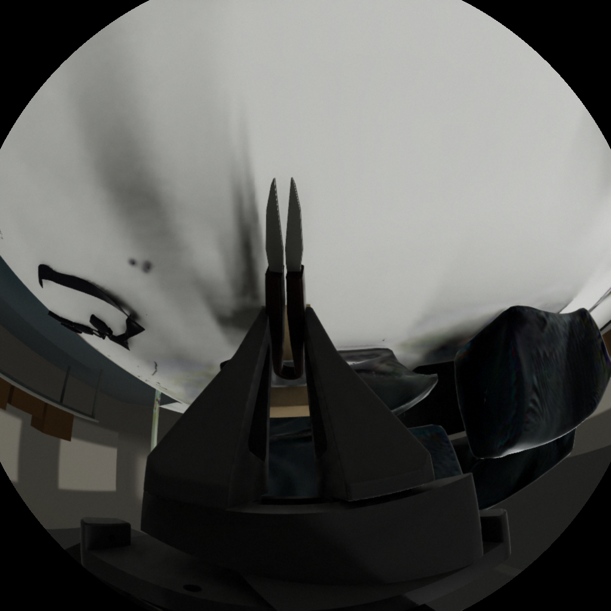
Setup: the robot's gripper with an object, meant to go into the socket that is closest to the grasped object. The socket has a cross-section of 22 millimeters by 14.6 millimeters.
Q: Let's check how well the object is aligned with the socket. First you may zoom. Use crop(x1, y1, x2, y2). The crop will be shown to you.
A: crop(220, 280, 340, 400)
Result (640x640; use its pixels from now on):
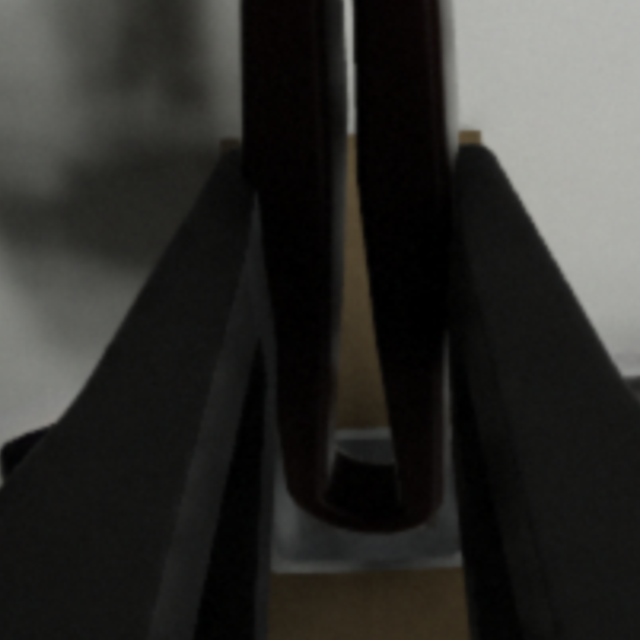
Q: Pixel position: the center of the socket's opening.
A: (368, 498)
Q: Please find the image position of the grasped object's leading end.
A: (369, 507)
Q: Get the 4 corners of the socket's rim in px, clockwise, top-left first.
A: (271, 441), (461, 434), (470, 555), (271, 562)
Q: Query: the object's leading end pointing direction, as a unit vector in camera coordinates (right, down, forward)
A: [-0.03, 0.72, 0.69]
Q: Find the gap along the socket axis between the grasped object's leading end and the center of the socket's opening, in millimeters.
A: 3.7
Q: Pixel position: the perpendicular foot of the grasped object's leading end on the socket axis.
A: (367, 487)
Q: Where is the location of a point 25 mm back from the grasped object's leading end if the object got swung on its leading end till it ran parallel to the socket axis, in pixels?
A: (362, 420)
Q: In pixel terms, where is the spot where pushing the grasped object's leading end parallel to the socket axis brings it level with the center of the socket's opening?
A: (370, 518)
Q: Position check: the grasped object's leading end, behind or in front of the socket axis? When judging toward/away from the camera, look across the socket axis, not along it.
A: In front
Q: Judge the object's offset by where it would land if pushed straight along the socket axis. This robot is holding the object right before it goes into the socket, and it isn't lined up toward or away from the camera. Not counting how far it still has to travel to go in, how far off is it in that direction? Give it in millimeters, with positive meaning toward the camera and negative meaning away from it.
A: +2.4 mm
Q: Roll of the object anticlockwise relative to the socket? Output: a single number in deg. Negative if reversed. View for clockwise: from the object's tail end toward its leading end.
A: -9.3
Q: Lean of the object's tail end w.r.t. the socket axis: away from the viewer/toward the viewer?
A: Away
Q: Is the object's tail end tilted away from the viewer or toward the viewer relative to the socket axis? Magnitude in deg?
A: 10.4° away
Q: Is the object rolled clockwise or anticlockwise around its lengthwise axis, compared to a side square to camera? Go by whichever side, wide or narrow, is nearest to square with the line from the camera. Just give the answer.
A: Clockwise
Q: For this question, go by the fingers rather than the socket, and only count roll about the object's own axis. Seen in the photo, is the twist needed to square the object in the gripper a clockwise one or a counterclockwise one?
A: It's a counterclockwise twist.
